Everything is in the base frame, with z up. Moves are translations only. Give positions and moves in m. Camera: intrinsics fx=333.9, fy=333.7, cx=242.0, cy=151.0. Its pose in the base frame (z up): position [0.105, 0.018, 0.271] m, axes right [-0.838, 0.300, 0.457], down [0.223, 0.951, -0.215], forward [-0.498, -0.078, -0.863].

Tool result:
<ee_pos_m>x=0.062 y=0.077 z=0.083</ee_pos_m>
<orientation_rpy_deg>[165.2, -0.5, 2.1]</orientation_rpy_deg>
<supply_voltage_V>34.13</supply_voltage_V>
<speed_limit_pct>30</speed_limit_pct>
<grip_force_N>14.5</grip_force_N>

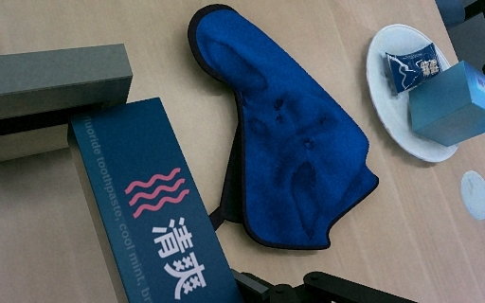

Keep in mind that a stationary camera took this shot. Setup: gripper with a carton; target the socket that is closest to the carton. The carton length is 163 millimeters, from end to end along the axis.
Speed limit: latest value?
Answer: 30%
